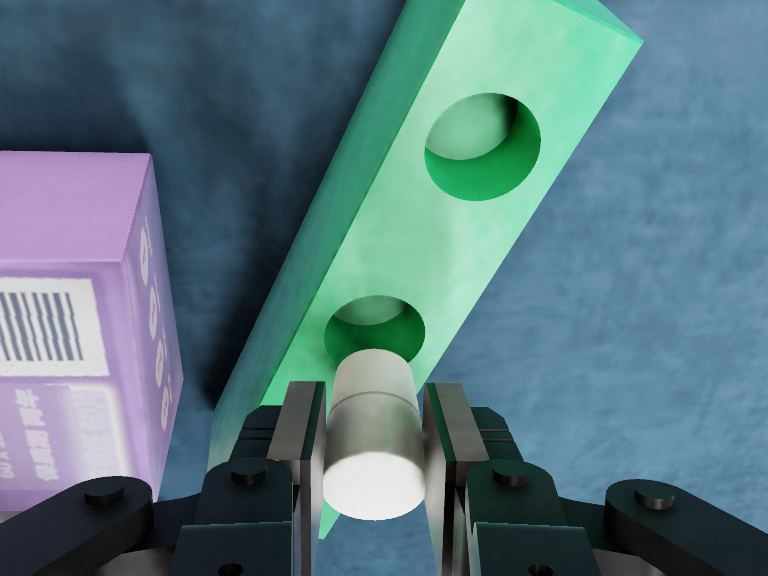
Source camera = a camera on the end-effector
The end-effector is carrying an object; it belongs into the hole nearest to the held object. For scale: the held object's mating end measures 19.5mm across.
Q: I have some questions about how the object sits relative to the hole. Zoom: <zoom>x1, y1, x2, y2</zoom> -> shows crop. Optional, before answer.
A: <zoom>220, 240, 520, 540</zoom>
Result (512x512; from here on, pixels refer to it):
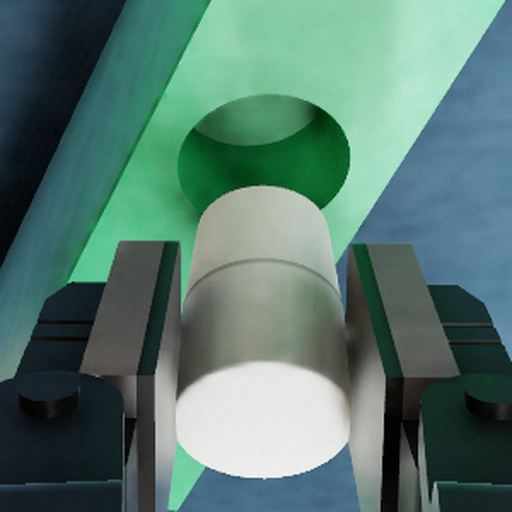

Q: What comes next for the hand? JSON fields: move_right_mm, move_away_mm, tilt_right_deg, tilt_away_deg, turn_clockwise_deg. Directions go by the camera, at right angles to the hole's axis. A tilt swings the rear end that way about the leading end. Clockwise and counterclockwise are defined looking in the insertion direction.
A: {"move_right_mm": 1.4, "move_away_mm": -8.0, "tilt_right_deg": 5, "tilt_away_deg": -2, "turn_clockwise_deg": 0}
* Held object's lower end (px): (262, 232)
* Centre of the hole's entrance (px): (264, 164)
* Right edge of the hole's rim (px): (350, 152)
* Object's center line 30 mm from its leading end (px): (263, 424)
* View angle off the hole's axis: 39.2°
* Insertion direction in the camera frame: [-0.10, -0.58, 0.81]
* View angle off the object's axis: 44.6°
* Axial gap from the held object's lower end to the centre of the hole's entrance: 3.6 mm
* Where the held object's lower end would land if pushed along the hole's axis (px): (260, 213)
